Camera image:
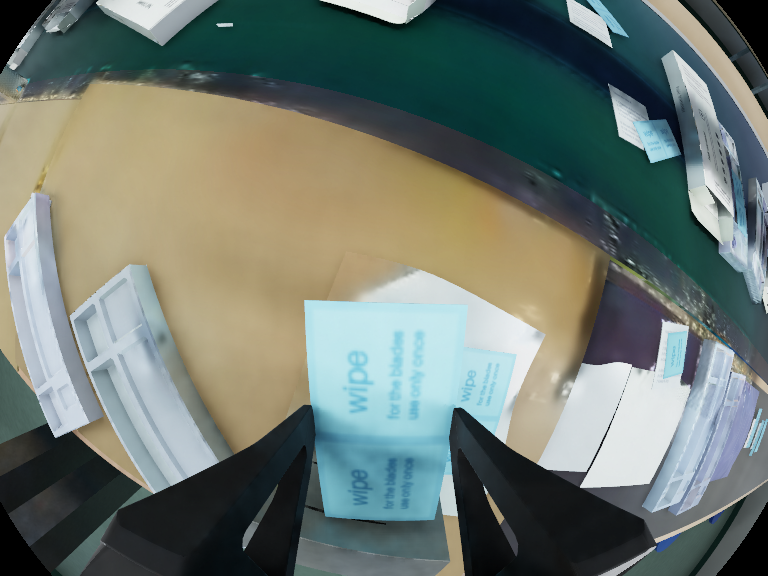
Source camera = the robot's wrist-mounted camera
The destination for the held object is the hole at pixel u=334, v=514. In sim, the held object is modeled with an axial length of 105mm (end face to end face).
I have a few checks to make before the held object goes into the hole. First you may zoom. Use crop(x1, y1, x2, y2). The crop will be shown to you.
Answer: crop(190, 166, 600, 576)
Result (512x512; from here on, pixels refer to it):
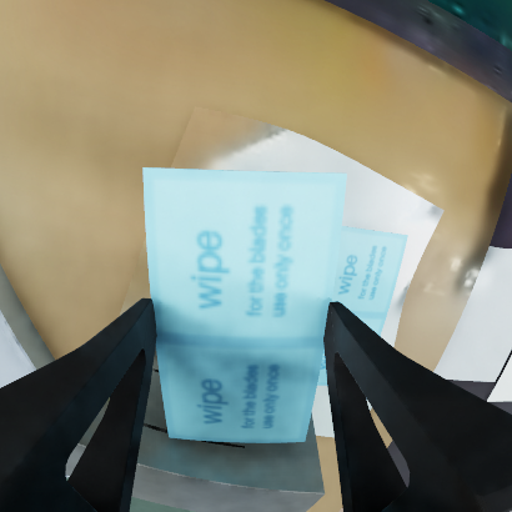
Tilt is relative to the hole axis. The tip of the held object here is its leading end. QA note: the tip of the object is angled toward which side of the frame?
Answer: Right
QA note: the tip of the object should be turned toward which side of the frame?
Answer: Left
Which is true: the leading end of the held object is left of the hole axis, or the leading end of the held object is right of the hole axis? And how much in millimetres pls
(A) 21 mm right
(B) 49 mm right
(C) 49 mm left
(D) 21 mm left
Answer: A
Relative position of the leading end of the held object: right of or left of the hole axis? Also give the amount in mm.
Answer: Right, 21 mm
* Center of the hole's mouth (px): (180, 434)
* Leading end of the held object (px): (236, 442)
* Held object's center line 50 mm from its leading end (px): (239, 348)
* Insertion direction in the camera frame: [-0.30, 0.93, 0.19]
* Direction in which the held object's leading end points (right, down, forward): [-0.03, 0.98, 0.19]
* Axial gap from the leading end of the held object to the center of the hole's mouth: 8 mm
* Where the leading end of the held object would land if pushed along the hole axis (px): (231, 451)
